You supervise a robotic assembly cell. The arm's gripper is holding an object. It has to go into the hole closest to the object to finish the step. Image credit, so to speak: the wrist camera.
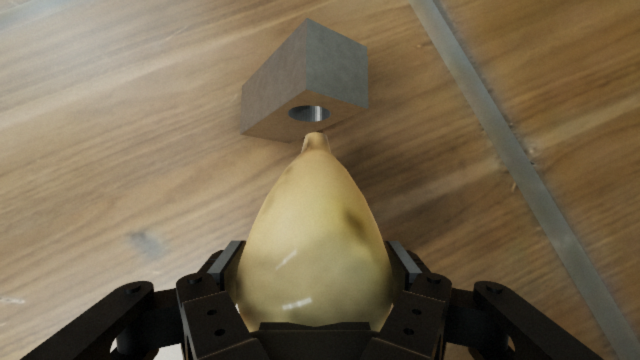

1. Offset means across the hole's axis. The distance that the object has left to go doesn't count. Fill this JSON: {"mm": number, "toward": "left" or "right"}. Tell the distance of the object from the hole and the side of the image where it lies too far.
{"mm": 3.9, "toward": "right"}

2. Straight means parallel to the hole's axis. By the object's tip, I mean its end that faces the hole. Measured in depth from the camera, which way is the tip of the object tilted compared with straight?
Away from the camera

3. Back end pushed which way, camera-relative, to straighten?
Away from the camera.

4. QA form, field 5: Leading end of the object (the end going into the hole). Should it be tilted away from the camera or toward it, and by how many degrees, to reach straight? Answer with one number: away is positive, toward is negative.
-9°
